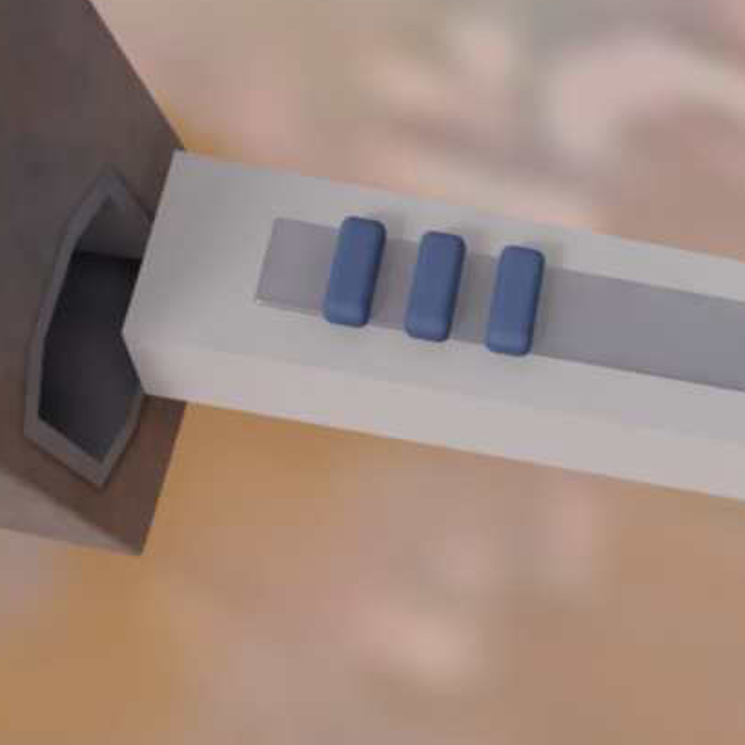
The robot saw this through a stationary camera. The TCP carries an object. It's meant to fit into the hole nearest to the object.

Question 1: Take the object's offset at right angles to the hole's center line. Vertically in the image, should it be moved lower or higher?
Lower
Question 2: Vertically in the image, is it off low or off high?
High
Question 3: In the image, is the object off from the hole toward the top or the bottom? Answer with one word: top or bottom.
top
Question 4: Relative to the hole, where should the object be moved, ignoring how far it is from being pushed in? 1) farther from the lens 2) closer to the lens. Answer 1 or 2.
2
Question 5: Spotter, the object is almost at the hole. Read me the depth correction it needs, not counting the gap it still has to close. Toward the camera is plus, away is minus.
+1.8 mm
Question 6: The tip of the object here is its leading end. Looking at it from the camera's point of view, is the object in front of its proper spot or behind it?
behind
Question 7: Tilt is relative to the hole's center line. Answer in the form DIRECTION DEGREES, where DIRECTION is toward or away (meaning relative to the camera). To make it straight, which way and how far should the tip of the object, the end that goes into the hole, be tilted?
away 12
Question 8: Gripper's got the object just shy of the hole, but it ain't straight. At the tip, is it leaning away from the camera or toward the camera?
Toward
